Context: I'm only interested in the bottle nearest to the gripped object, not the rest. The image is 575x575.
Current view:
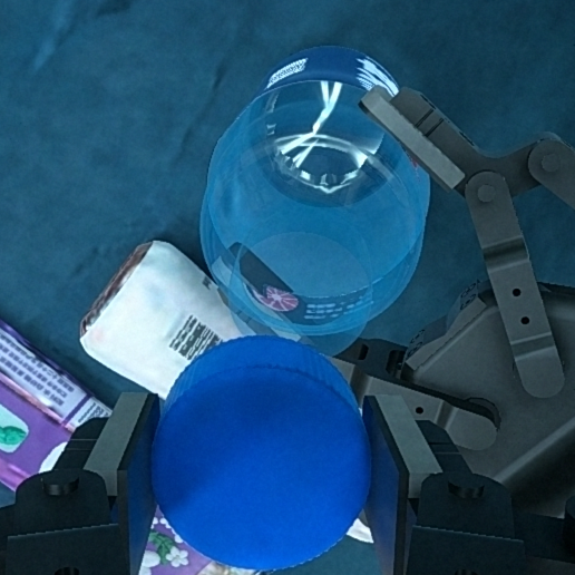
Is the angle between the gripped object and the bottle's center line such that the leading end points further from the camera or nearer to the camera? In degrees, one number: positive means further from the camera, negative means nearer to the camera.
13.4
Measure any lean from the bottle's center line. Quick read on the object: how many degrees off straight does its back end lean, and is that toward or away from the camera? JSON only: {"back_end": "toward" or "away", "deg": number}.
{"back_end": "toward", "deg": 13.4}
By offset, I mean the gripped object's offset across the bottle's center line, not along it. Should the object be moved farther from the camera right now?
No
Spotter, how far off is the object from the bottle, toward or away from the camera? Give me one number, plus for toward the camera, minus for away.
-14.4 mm
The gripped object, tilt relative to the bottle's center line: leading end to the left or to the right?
left
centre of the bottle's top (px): (298, 300)
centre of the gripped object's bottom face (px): (260, 430)
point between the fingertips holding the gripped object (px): (260, 452)
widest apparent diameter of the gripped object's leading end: 200 px
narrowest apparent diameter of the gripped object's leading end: 187 px
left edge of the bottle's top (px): (227, 287)
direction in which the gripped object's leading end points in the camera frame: [0.00, -0.22, 0.98]
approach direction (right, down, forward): [0.11, -0.43, 0.90]
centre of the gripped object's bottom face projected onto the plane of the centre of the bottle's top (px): (276, 350)
